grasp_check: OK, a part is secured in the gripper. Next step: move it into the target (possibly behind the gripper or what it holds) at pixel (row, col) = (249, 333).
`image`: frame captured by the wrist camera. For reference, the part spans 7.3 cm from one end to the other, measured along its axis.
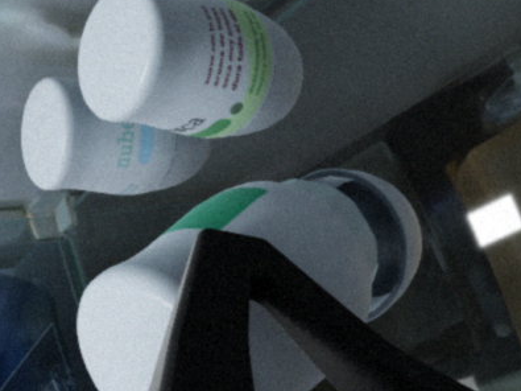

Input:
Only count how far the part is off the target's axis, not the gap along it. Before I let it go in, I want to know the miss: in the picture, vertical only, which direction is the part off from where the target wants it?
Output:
Up
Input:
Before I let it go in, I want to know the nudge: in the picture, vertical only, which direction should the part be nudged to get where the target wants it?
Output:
Down
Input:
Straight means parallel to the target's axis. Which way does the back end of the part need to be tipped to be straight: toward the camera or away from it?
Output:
The back end needs to be tipped away from the camera.
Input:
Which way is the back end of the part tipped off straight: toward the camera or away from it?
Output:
The back end is tipped toward the camera.
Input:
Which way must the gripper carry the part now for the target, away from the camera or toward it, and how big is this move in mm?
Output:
Toward the camera, 1 mm.
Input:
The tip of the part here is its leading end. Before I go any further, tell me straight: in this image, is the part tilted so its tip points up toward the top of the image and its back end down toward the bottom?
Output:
Yes
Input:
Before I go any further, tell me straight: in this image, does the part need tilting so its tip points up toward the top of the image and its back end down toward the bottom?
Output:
No
